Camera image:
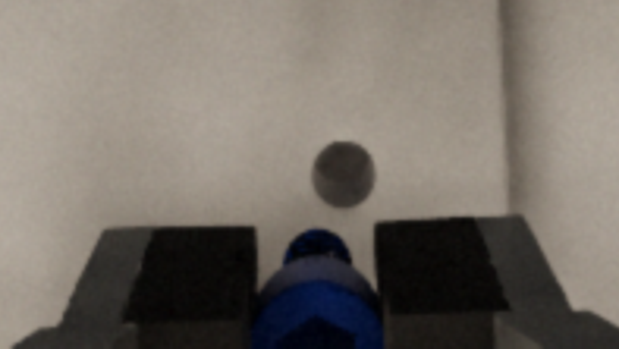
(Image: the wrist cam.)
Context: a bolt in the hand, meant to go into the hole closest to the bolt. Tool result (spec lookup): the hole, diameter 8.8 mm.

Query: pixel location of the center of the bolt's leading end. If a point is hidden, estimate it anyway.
(317, 265)

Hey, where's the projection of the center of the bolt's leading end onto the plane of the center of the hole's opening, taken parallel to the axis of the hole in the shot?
(314, 204)

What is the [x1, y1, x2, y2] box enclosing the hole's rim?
[312, 141, 375, 206]

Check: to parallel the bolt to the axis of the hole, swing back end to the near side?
no

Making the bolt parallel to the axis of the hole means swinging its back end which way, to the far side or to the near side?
far side

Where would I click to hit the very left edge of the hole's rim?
(312, 177)

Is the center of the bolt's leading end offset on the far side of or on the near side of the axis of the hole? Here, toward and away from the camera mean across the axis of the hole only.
far side

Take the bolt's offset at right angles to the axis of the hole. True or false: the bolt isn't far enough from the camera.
False

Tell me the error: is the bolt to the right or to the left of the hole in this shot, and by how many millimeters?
To the left, 4 millimeters

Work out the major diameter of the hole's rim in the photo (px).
66

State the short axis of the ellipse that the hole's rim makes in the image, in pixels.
62

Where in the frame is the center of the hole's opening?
(344, 174)

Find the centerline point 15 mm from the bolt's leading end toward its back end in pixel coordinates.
(317, 311)

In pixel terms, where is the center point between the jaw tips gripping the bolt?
(316, 285)
